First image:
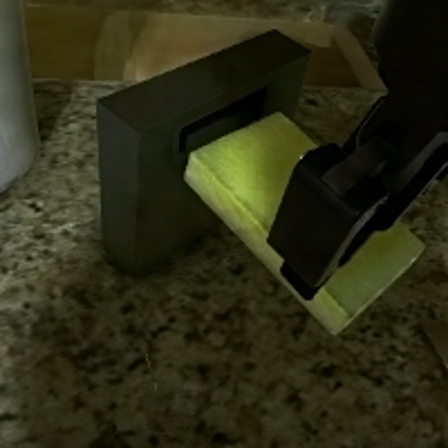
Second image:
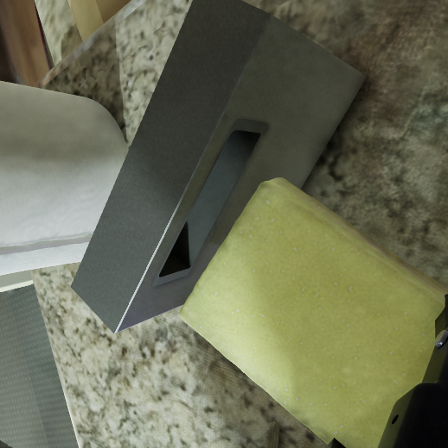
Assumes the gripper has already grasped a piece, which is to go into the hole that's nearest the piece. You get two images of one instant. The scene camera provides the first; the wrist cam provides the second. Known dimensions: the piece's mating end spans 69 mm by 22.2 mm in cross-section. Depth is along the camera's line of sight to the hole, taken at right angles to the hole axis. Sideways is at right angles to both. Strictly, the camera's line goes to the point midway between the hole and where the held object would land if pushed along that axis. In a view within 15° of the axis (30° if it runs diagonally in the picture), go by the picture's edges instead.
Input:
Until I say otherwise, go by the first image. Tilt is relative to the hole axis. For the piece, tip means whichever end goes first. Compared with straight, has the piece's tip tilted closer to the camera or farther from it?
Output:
Closer to the camera.

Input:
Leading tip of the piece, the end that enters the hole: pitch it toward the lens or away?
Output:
Away

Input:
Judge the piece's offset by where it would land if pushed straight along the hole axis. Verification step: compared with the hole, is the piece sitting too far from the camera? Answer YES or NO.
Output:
NO

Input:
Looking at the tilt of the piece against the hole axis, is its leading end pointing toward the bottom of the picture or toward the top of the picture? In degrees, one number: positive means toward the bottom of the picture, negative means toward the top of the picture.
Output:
-7.7

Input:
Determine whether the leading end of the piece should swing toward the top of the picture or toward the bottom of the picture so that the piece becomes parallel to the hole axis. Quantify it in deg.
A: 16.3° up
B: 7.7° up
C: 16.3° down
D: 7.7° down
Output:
D
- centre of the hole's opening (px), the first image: [225, 121]
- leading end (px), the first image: [232, 141]
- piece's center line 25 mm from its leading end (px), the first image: [262, 171]
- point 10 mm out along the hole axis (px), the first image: [237, 130]
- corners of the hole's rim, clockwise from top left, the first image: [180, 128], [268, 85], [262, 116], [177, 162]
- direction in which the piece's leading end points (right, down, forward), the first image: [-0.69, -0.66, 0.29]
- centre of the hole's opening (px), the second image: [208, 206]
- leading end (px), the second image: [225, 245]
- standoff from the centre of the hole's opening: 15 mm
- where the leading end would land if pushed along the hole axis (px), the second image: [199, 225]
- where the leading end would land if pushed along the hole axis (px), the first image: [213, 128]

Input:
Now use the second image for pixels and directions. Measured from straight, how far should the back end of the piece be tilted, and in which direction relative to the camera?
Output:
8.6°, toward the camera

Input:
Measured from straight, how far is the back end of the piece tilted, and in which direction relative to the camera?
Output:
8.6°, away from the camera
